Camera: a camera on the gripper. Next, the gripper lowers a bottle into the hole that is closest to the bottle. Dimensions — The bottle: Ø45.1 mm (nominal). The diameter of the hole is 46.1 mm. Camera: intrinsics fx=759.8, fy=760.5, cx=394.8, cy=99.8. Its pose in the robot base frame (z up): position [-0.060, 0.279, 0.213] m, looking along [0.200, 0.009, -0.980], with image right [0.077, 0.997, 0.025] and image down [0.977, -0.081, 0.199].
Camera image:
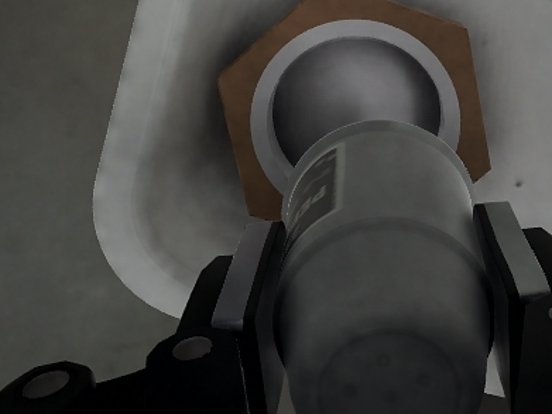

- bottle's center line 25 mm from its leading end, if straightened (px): (380, 255)
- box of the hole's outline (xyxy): [266, 36, 444, 208]

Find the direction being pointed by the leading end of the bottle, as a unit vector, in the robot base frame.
[-0.01, -0.01, -1.00]
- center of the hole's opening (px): (355, 124)

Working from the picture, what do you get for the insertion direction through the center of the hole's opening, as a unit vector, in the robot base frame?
[0.00, 0.00, -1.00]
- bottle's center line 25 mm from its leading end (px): (381, 256)
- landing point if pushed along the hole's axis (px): (379, 181)

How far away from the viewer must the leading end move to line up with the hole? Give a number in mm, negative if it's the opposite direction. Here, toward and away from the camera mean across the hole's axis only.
-15.1

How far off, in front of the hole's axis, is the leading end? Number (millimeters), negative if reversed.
-15.1

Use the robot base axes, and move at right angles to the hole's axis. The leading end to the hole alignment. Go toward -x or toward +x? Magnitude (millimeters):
15.9 mm -x
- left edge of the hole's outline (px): (266, 121)
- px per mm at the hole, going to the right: 3.9
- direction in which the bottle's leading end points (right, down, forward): [-0.03, -0.21, 0.98]
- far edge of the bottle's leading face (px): (376, 302)

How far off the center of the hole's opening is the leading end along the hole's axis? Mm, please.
Can't tell exactly when looking along the axis: probably 13 to 34 mm. A side view would settle it.

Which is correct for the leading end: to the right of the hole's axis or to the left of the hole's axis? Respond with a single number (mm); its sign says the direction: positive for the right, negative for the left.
6.8
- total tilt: 1 degree
